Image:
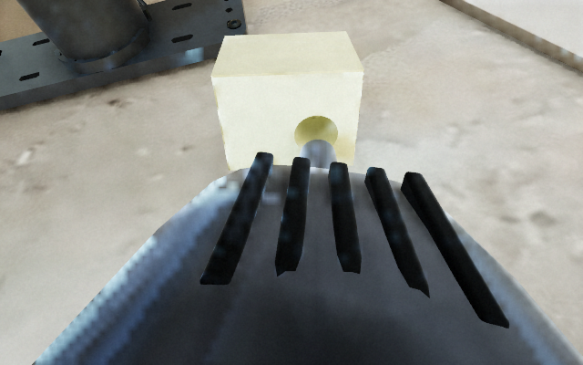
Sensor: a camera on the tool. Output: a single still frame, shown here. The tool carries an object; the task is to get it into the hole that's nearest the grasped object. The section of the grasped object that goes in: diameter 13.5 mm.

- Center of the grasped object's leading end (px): x=317, y=155
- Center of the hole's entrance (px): x=316, y=135
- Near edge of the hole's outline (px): x=313, y=115
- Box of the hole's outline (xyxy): [294, 115, 338, 153]
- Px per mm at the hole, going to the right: 2.9
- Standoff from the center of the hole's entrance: 9.7 mm
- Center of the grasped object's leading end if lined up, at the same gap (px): x=318, y=151
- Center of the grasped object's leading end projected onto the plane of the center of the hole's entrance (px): x=315, y=138
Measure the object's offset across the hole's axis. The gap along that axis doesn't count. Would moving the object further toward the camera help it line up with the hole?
Yes
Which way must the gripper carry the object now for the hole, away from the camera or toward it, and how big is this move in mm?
Toward the camera, 1.5 mm.
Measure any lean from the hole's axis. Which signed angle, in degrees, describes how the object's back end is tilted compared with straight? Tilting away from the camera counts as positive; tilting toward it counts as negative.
-14°
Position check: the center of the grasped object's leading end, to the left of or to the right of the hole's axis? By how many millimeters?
Left, 0.5 mm
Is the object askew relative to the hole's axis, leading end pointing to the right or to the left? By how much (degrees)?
Right, 4°
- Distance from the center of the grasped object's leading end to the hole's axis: 1.6 mm
